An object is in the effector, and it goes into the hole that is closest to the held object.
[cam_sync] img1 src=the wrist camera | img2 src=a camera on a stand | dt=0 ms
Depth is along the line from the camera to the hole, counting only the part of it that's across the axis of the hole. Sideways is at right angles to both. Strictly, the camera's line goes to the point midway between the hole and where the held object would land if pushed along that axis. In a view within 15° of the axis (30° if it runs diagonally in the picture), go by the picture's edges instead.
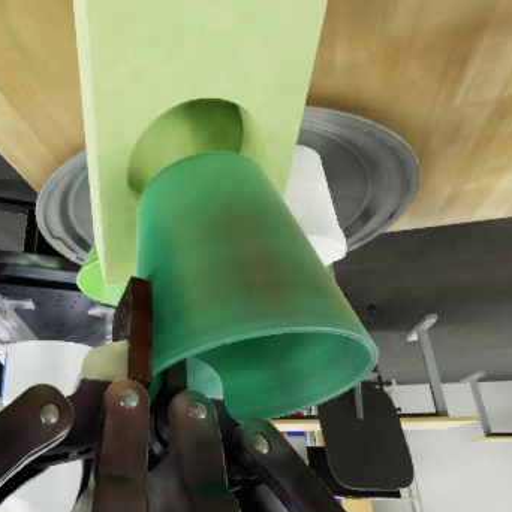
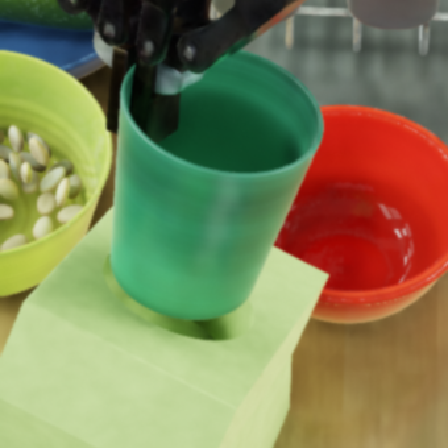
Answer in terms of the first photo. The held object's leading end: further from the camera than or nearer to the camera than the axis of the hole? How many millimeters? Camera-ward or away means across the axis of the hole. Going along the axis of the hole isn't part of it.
Further, 6.1 mm
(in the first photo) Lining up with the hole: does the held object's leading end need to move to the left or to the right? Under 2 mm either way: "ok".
Right
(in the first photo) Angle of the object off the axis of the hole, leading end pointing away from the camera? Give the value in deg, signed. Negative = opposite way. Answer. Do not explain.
-9.4
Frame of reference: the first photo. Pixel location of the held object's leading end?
(202, 201)
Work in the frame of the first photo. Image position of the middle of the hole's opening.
(197, 171)
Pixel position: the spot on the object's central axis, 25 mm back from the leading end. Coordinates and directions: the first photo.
(215, 247)
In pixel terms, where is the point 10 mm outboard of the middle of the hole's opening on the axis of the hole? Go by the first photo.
(204, 181)
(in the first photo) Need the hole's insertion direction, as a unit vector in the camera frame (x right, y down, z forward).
[-0.20, -0.62, 0.76]
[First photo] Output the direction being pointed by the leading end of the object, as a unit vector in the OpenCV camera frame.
[-0.11, -0.80, 0.59]
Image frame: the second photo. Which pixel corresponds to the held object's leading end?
(181, 272)
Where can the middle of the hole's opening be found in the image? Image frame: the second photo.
(179, 292)
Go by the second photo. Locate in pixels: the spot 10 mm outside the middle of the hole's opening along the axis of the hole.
(188, 271)
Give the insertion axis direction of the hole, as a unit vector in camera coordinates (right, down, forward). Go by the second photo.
[-0.41, 0.82, 0.40]
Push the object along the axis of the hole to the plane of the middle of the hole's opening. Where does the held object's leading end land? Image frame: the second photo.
(170, 298)
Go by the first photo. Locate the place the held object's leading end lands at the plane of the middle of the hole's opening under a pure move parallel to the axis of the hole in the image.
(193, 187)
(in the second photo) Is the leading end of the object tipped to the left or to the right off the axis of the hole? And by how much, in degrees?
Right, 7.2°
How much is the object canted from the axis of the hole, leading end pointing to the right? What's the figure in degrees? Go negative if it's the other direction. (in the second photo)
7.2
